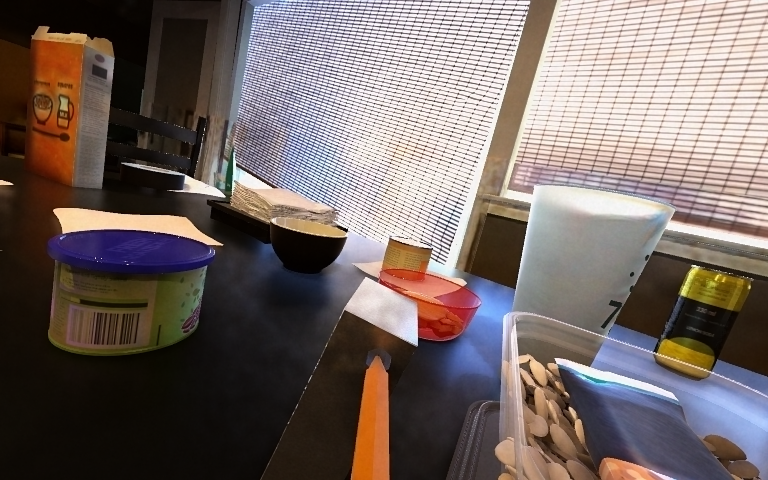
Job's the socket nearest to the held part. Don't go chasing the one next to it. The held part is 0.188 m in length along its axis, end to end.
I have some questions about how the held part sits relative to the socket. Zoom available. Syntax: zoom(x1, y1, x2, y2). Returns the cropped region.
zoom(330, 330, 430, 430)
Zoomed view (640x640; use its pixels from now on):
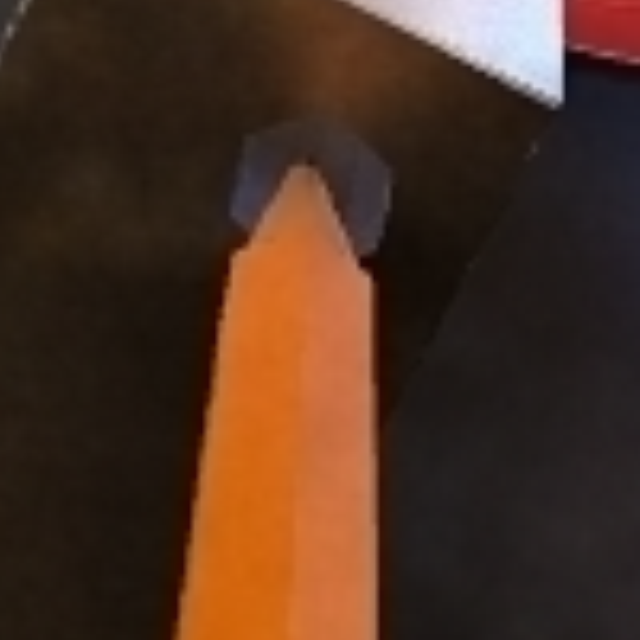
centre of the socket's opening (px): (311, 193)
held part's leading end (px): (305, 157)
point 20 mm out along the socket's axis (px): (258, 411)
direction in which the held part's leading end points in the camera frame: [0.01, -0.07, 1.00]
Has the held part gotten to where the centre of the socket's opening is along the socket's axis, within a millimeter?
yes
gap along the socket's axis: 0.7 mm
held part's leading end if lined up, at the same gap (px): (309, 198)
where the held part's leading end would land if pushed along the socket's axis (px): (306, 151)
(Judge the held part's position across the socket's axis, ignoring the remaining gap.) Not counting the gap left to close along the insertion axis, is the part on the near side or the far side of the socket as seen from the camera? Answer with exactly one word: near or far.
near
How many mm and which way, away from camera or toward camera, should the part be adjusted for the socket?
2.4 mm away from the camera.
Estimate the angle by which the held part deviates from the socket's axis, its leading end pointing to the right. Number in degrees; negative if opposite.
-5
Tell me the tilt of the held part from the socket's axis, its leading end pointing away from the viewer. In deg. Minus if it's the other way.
4
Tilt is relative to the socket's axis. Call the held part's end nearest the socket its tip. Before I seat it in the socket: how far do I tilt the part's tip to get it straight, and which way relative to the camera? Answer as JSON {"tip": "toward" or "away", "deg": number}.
{"tip": "toward", "deg": 4}
